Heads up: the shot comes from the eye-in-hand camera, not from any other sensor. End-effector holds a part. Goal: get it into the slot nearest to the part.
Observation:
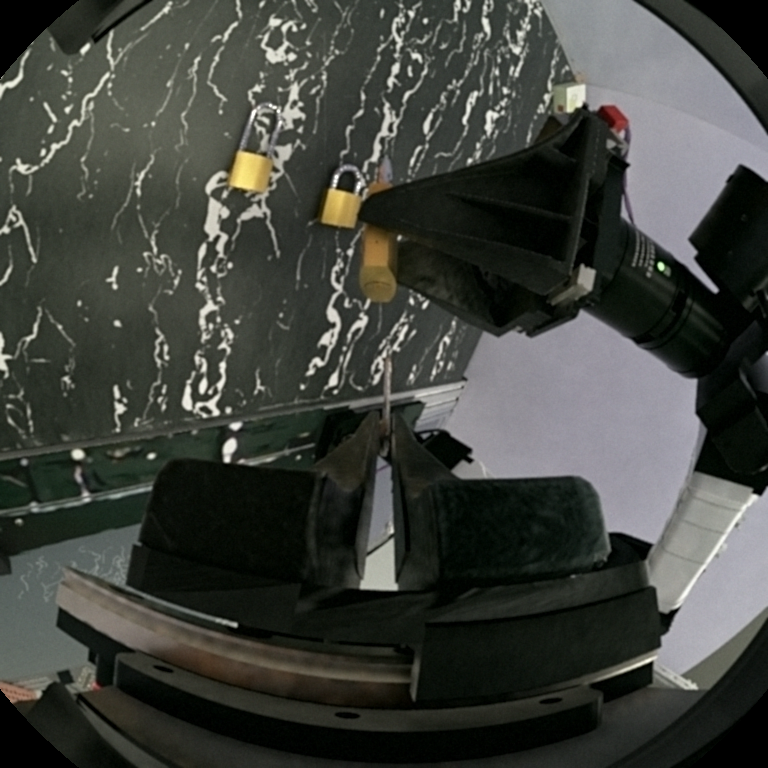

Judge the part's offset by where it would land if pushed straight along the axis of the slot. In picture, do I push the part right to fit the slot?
No
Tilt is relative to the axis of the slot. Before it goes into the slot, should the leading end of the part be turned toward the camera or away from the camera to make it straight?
away
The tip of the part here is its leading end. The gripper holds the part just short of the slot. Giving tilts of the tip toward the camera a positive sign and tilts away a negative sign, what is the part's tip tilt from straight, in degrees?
+7°
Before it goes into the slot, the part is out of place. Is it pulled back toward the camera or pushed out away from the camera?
Pulled back
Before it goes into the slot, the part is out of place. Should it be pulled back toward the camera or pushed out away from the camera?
Pushed out
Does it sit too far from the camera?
No.
